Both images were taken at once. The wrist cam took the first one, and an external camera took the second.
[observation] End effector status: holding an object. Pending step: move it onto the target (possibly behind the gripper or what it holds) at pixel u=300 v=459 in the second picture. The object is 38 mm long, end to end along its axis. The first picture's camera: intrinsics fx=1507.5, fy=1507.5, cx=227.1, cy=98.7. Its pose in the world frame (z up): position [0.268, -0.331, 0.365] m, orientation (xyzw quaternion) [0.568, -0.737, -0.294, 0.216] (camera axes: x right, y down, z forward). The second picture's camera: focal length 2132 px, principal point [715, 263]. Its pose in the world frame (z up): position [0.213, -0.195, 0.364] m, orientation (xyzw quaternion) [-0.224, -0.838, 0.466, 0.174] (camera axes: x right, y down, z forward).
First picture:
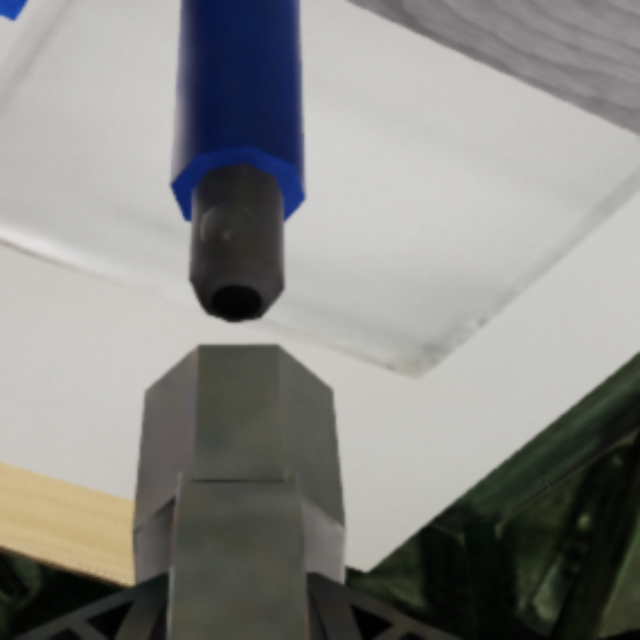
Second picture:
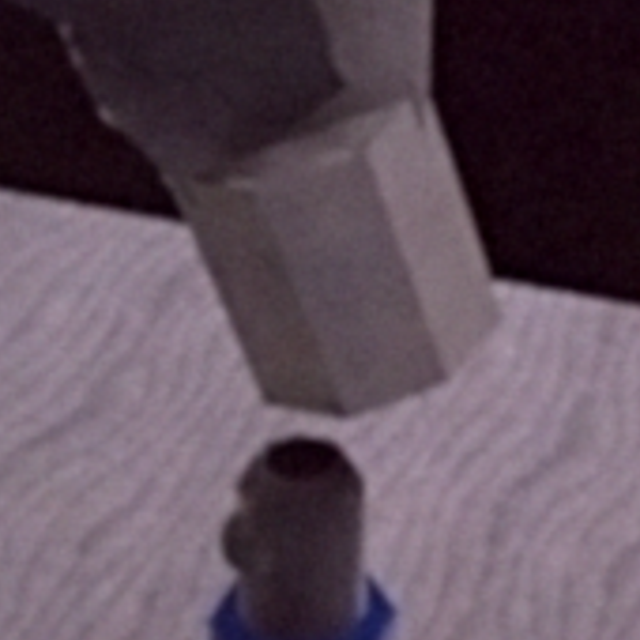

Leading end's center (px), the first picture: [239, 419]
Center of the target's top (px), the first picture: [236, 301]
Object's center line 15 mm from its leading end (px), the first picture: [239, 539]
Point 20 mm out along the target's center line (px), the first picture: [233, 500]
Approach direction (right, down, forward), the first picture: [0.02, -0.68, 0.73]
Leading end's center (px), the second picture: [376, 337]
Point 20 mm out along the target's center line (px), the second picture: [295, 195]
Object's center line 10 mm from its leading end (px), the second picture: [328, 212]
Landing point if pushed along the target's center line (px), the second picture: [376, 447]
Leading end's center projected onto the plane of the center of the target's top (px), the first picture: [240, 338]
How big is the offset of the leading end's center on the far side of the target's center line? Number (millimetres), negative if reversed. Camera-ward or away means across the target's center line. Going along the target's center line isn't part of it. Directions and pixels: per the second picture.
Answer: 1.1
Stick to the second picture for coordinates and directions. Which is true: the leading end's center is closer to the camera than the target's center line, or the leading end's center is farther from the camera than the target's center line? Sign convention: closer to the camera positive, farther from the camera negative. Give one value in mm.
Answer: -1.1
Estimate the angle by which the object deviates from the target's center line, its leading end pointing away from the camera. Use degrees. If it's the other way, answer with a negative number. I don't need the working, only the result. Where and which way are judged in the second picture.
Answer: 2
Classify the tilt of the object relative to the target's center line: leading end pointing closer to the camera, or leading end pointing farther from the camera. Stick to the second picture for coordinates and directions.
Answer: Farther
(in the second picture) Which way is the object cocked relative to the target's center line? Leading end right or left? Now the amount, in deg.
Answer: 17° right
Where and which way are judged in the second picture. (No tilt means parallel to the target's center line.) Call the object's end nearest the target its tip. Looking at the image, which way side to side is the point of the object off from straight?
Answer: Right
